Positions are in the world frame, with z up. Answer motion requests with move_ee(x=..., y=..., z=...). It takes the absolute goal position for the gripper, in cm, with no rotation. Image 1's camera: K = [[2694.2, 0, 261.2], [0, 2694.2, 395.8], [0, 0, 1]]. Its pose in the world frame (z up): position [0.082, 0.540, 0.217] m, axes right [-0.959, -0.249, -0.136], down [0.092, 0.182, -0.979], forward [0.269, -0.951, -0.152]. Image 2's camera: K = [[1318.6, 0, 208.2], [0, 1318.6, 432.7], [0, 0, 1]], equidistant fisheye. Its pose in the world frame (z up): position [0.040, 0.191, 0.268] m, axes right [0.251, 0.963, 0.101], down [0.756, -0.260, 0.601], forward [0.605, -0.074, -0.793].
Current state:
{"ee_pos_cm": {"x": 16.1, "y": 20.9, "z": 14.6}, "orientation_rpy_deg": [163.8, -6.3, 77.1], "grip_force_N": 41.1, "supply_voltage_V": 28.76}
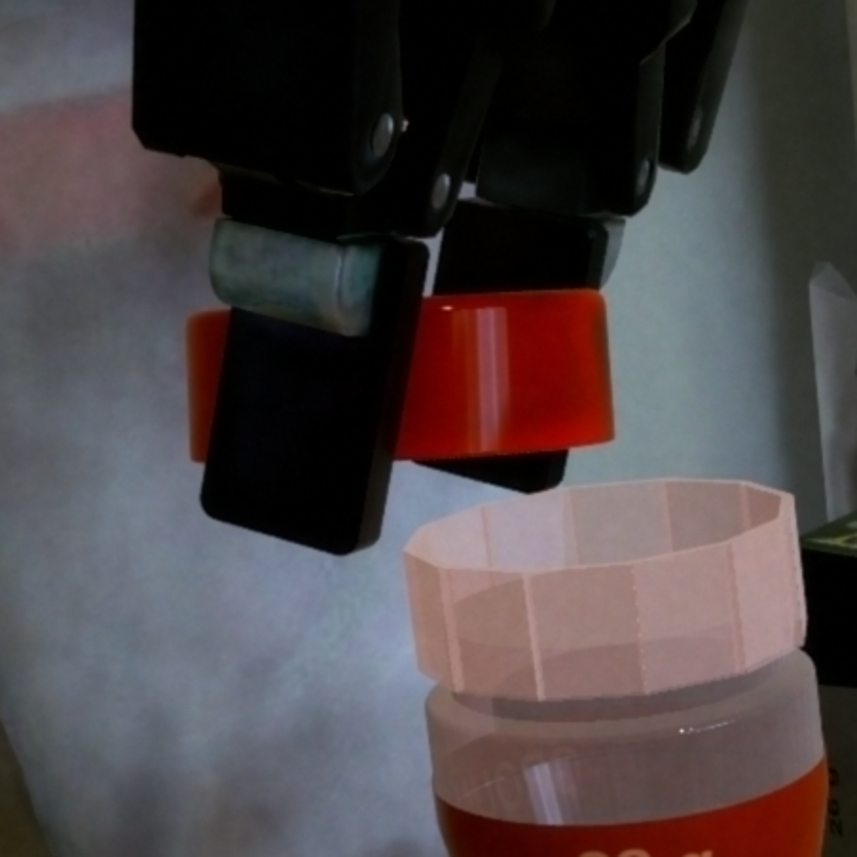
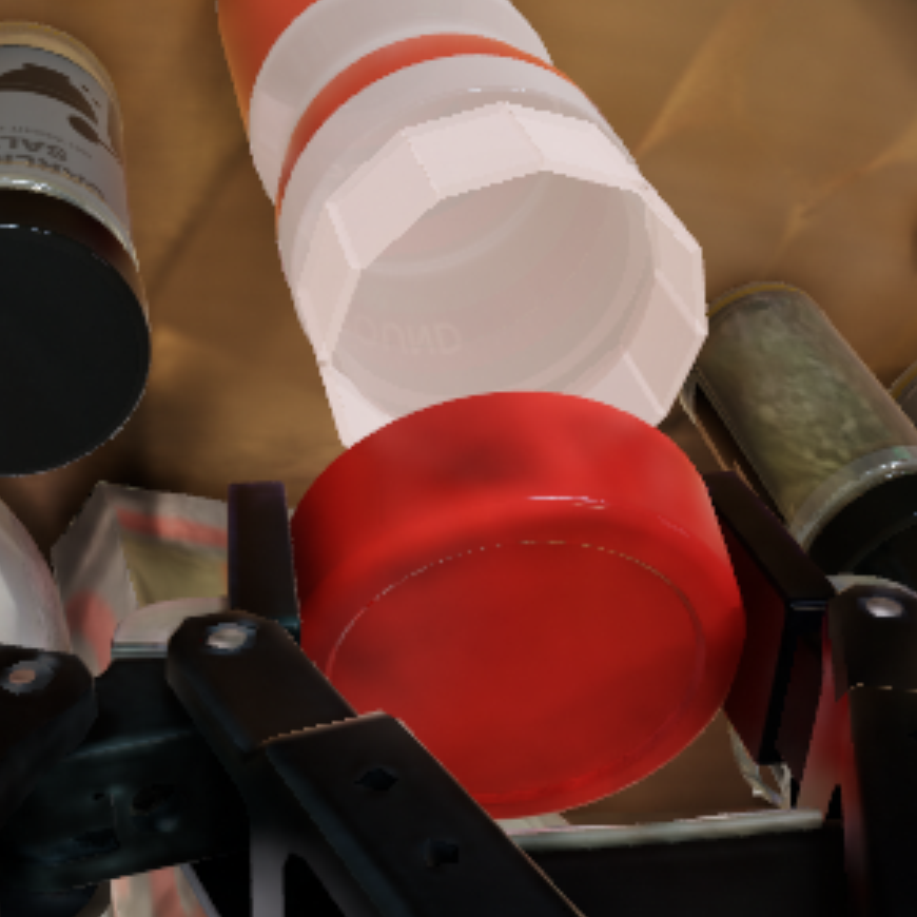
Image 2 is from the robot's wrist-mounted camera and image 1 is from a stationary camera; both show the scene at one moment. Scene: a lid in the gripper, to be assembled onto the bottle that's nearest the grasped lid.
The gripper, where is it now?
{"x": 16.1, "y": 20.9, "z": 14.6}
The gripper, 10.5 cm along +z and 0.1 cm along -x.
move_ee(x=16.0, y=20.9, z=25.1)
